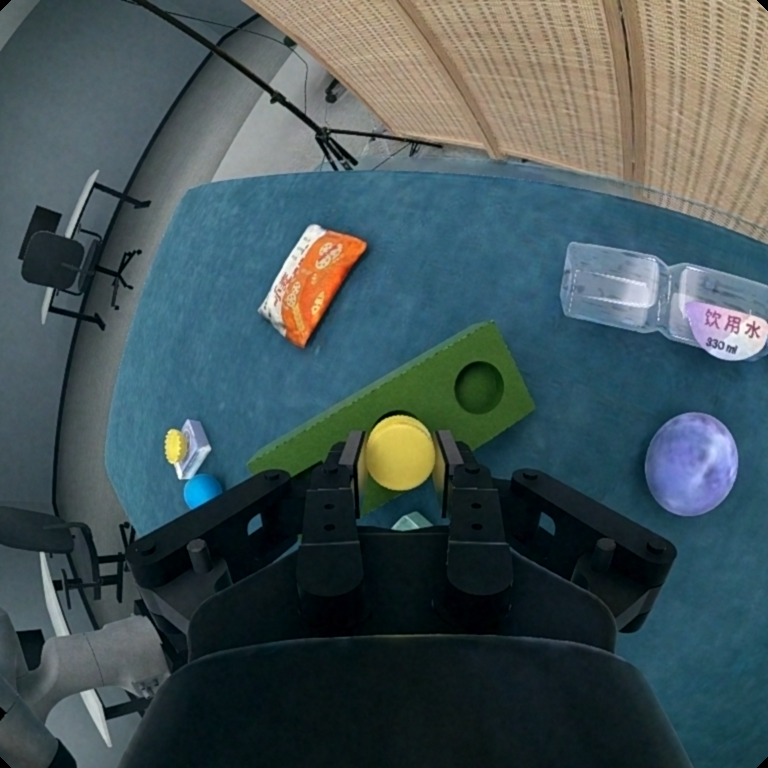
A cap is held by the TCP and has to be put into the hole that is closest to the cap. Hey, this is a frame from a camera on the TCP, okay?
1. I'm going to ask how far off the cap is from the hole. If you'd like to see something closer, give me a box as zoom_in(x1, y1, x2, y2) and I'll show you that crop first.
zoom_in(310, 380, 460, 530)
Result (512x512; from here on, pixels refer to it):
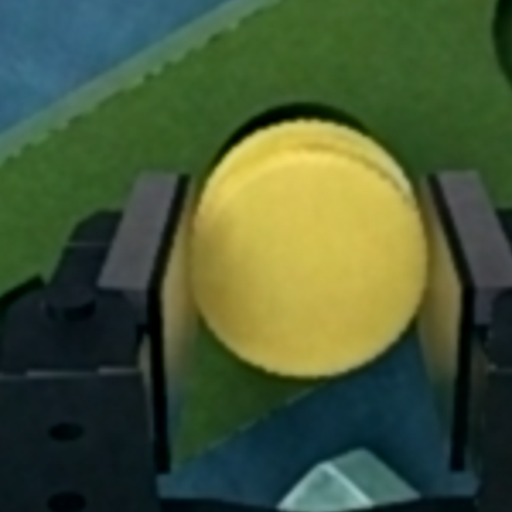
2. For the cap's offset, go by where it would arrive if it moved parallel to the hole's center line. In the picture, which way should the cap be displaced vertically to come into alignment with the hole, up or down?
Down
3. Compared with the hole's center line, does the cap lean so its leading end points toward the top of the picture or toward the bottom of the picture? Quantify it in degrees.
0°
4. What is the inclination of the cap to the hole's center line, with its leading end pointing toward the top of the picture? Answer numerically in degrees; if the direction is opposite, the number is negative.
0
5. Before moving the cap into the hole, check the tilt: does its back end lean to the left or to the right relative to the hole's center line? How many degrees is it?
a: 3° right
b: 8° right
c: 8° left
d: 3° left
c
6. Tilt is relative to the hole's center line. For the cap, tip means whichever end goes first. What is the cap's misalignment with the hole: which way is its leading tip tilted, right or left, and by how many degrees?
Right, 8 degrees
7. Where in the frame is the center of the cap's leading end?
(307, 228)
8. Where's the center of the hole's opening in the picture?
(302, 196)
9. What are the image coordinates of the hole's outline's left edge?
(207, 198)
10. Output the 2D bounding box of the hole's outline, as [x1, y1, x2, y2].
[207, 102, 394, 286]
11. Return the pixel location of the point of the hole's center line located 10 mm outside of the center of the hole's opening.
(311, 210)
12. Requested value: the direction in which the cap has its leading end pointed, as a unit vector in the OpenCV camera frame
[0.04, -0.07, 1.00]
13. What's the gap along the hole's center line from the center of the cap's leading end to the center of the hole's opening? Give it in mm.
34 mm
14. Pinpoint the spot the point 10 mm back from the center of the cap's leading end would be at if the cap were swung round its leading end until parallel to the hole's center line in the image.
(319, 247)
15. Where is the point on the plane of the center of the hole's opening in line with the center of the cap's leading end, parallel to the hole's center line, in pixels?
(276, 176)
